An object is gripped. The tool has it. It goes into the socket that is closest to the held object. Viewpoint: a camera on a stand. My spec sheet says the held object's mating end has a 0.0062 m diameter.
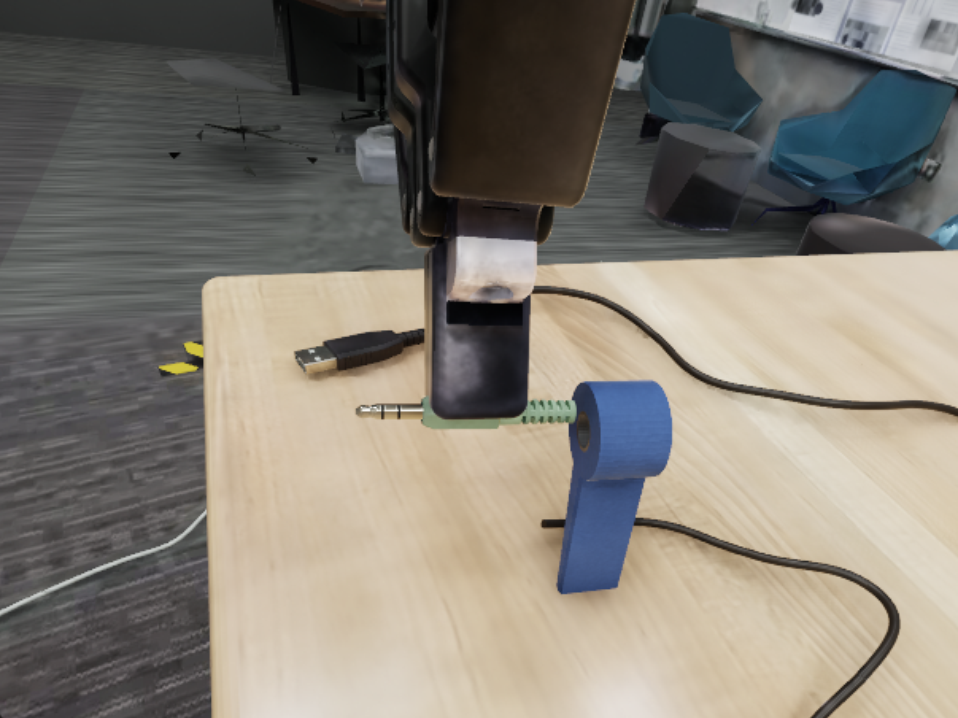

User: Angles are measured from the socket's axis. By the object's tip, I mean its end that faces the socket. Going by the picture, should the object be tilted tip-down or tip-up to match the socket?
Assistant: tip-up
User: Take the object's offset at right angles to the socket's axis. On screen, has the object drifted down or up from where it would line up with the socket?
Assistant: Up
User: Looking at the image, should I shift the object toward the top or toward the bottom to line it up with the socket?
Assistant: Shift it toward the bottom of the image.
